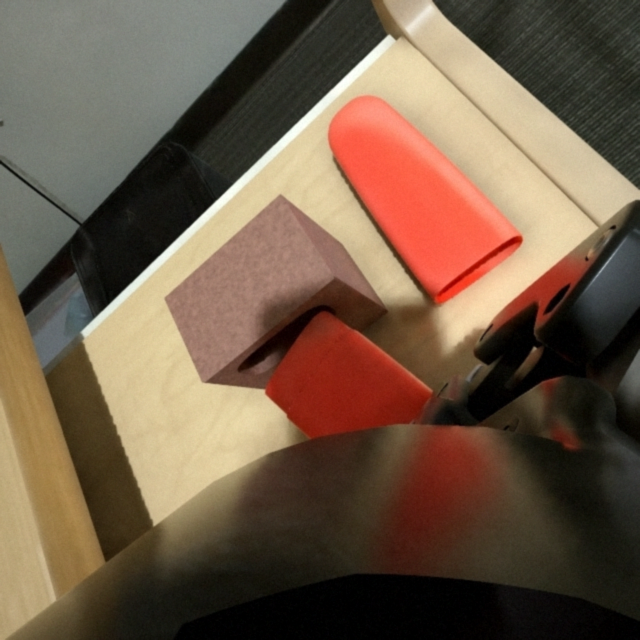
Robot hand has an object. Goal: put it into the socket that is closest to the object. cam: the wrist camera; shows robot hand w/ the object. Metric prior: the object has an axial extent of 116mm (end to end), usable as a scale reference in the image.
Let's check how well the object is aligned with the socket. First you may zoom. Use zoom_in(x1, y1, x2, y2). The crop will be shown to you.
zoom_in(120, 210, 400, 490)
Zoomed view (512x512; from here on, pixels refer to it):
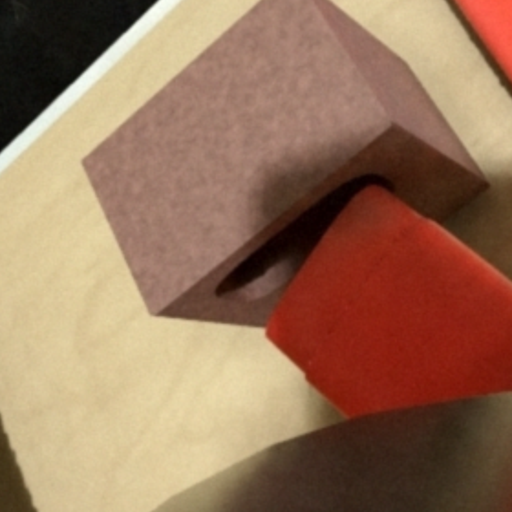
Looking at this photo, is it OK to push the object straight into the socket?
Not yet. Tilt the object's rear end 18 deg left and 3 deg to the far side, pivoting on its leading end. Move the object 0.15 cm left. Then slide it straight in.
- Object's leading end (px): [325, 262]
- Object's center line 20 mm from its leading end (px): [393, 320]
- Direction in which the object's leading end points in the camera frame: [-0.72, -0.56, 0.41]
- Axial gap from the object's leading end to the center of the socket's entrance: 0.68 cm
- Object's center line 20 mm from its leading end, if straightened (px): [370, 341]
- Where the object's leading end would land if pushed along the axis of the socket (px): [311, 237]
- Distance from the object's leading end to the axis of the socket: 0.15 cm
